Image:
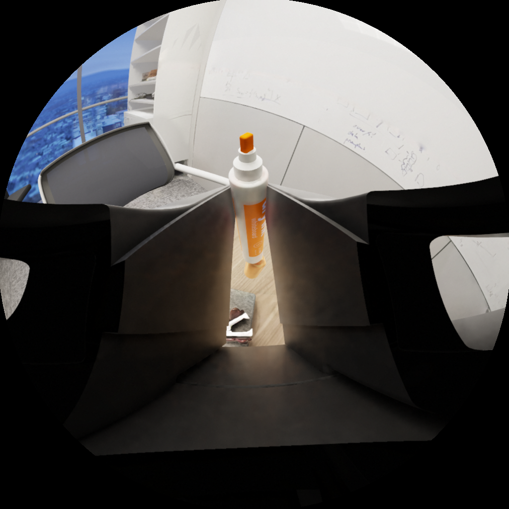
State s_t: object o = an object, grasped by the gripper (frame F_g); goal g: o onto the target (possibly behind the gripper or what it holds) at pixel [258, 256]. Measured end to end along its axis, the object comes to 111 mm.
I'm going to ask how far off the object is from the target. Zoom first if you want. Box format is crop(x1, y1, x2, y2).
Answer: crop(190, 210, 290, 310)
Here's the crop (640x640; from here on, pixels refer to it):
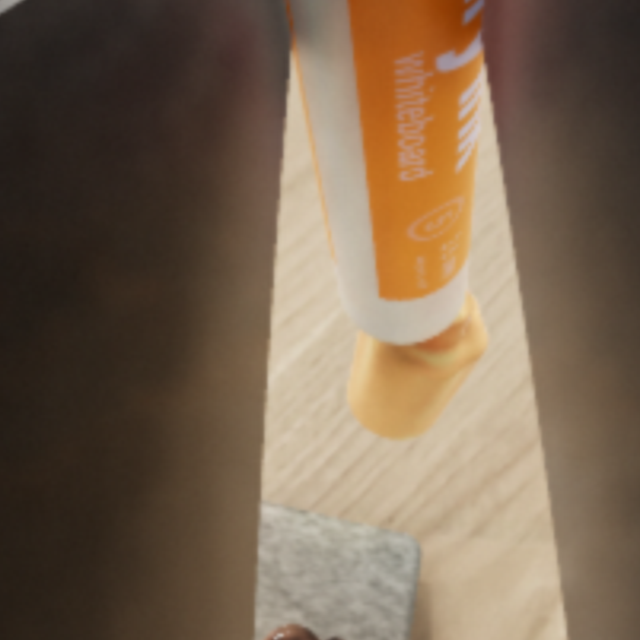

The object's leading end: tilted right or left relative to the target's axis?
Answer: right

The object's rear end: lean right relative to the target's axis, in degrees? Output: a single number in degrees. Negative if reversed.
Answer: -8.5

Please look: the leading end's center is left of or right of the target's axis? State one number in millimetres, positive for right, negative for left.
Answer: -5.3

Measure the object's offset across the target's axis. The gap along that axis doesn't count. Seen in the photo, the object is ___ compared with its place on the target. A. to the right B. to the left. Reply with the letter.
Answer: B

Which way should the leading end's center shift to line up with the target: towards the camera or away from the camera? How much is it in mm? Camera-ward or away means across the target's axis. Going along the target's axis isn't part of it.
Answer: away, 6.0 mm

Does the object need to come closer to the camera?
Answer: No.

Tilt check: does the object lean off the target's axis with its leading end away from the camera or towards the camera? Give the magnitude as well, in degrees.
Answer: away, 19.5°

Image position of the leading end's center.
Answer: x=402, y=285

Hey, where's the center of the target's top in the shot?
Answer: x=438, y=296

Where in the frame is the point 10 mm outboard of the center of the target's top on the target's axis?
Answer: x=457, y=253

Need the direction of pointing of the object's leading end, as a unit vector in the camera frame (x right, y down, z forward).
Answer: [0.01, 0.38, 0.92]

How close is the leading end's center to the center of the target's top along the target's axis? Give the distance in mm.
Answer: 6.4 mm

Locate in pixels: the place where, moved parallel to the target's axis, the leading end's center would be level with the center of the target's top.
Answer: x=392, y=312

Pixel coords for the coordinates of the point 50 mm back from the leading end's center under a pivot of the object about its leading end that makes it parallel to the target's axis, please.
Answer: x=512, y=4
